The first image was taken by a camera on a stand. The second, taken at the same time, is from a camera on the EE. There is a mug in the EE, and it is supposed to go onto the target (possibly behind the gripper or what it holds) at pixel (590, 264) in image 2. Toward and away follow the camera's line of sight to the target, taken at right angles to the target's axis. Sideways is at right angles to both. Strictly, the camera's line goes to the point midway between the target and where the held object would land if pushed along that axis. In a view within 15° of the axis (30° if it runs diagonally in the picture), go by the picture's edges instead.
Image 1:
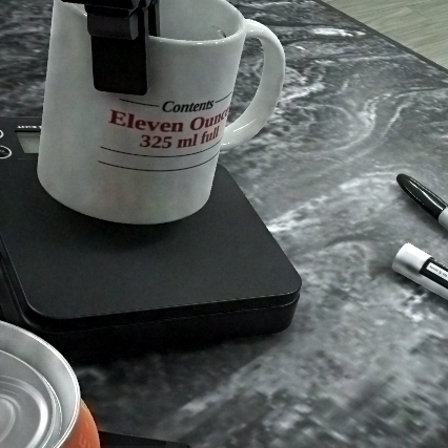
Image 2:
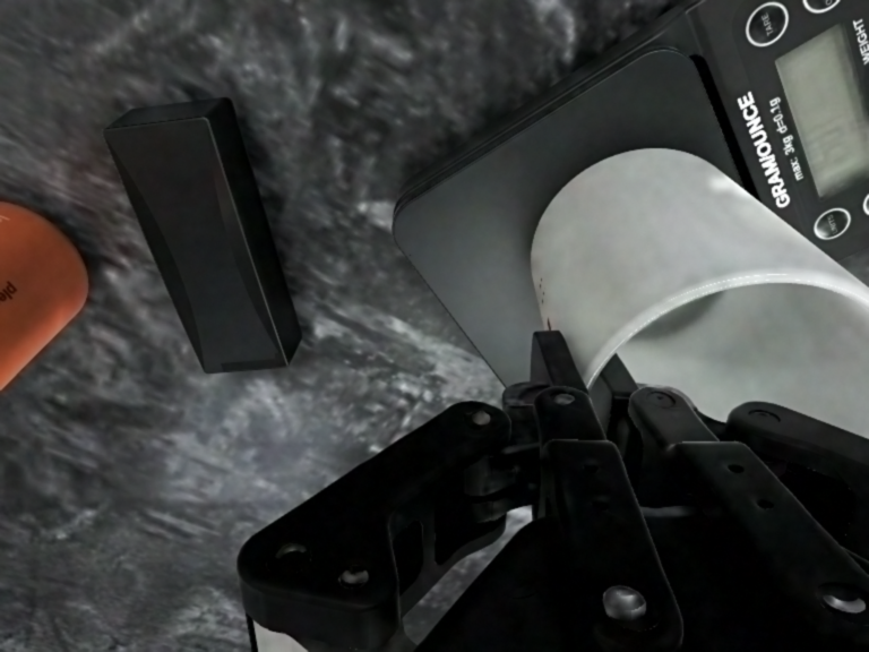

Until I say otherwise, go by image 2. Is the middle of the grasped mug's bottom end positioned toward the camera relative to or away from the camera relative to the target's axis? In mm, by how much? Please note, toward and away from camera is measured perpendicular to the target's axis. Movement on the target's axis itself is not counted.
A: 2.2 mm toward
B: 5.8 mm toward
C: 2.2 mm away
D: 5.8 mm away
B

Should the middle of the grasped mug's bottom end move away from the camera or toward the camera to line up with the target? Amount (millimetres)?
5.8 mm away

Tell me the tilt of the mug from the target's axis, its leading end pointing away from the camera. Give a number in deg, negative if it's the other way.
1

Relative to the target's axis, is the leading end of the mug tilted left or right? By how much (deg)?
1° left

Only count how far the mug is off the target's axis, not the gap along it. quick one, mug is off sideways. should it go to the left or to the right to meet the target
to the left

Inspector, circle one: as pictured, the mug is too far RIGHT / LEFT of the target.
Right
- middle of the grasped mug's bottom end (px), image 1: (126, 181)
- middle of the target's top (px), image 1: (142, 225)
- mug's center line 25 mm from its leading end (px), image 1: (133, 138)
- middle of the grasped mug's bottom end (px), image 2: (634, 250)
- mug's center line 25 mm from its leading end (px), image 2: (653, 281)
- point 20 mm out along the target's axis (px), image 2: (599, 288)
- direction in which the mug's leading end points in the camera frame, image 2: [0.02, -0.54, 0.84]
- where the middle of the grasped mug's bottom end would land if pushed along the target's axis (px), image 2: (625, 234)
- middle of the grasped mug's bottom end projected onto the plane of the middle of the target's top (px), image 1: (121, 205)
